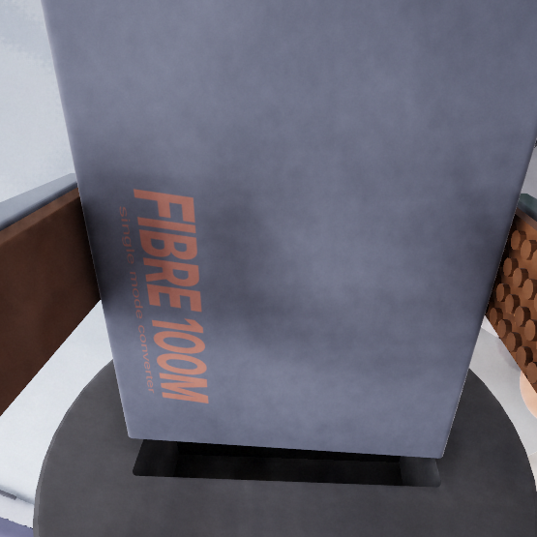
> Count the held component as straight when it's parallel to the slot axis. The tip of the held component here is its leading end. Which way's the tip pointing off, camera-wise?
Toward the camera.
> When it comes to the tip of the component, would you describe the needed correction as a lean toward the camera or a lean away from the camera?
Away
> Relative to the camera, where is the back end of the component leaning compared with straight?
Away from the camera
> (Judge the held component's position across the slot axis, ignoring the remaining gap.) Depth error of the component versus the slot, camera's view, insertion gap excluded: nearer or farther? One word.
nearer
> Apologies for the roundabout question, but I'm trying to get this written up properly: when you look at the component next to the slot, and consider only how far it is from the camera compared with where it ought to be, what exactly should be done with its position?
Move it farther from the camera
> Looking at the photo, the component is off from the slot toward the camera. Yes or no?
Yes
